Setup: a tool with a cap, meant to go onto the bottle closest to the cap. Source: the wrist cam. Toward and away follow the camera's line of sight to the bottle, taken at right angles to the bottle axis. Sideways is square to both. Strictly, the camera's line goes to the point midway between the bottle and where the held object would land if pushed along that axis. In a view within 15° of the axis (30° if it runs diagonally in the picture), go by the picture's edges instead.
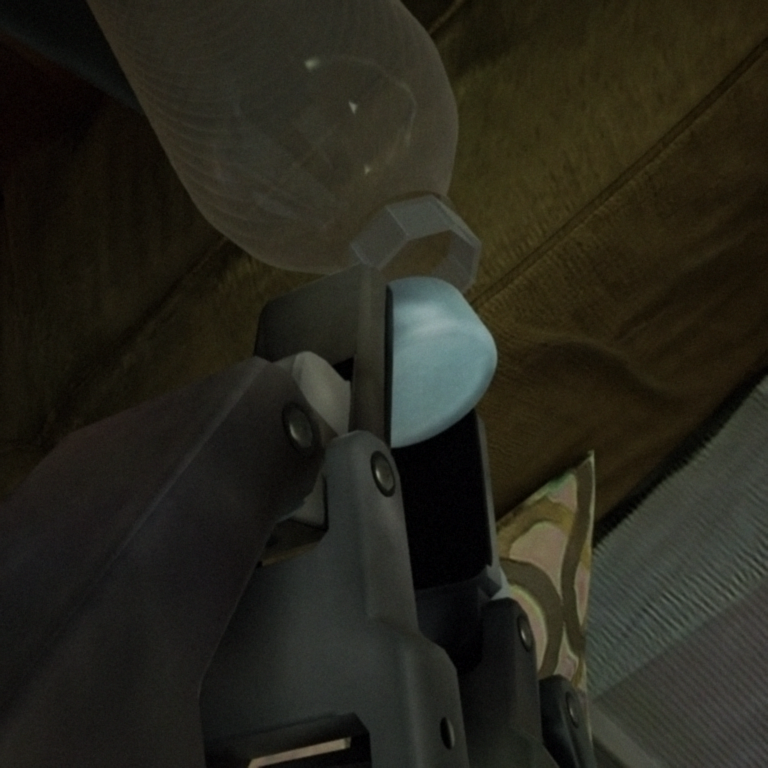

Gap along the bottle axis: 0.009 m
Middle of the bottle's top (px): (425, 278)
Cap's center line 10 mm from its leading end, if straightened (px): (416, 380)
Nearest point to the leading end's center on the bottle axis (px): (447, 309)
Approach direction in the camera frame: [-0.42, -0.69, 0.60]
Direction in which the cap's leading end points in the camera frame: [-0.41, -0.69, 0.60]
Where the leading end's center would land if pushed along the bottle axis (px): (370, 310)
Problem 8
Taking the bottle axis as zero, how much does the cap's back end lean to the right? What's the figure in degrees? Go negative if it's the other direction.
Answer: -1
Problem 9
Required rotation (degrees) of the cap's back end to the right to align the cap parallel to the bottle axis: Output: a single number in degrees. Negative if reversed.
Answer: 1
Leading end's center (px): (391, 342)
